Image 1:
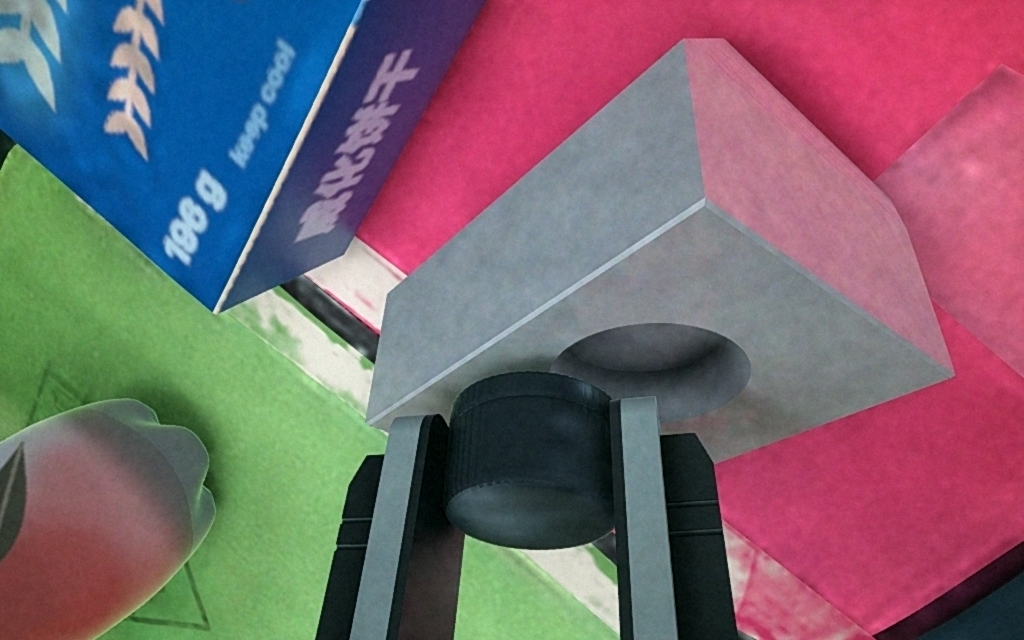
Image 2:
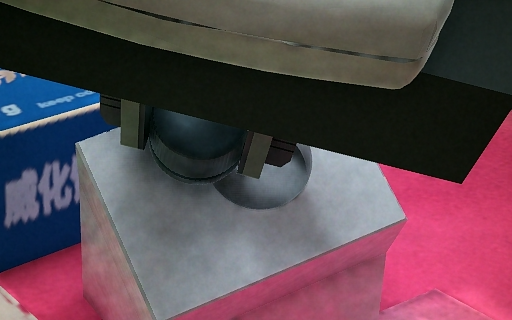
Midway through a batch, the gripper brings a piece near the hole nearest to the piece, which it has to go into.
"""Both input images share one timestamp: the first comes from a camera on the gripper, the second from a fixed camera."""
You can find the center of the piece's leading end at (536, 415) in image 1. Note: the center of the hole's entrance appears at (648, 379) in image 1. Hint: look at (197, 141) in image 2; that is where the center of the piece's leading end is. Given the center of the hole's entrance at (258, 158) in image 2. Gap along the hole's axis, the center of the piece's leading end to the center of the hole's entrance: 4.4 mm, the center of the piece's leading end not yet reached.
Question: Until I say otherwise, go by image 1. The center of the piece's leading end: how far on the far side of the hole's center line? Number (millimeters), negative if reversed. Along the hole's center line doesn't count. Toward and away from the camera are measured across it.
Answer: 4
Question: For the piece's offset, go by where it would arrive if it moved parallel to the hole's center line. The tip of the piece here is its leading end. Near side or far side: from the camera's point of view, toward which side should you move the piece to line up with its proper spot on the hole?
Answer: Near side
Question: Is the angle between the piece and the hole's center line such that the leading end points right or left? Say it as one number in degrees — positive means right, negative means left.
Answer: 0.0
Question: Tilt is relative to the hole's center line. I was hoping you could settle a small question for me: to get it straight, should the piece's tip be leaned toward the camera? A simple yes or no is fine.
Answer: Yes
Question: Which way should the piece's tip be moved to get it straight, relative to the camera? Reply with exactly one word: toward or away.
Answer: toward
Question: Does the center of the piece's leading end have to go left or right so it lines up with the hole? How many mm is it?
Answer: right, 18 mm
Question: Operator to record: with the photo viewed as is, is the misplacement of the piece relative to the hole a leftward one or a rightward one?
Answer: Leftward
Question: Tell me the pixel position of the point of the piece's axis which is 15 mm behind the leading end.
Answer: (533, 500)
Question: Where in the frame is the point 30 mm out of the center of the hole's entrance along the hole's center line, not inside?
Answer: (661, 565)
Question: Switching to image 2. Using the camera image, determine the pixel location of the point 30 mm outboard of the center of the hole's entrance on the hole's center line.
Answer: (270, 115)
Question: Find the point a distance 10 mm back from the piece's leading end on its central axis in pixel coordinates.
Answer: (199, 126)
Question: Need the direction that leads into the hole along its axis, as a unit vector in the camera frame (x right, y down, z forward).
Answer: [-0.10, 0.39, 0.92]
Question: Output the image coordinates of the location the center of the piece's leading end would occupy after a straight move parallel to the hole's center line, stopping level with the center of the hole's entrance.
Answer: (196, 147)
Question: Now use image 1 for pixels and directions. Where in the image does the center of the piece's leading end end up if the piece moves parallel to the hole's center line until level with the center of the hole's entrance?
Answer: (537, 392)
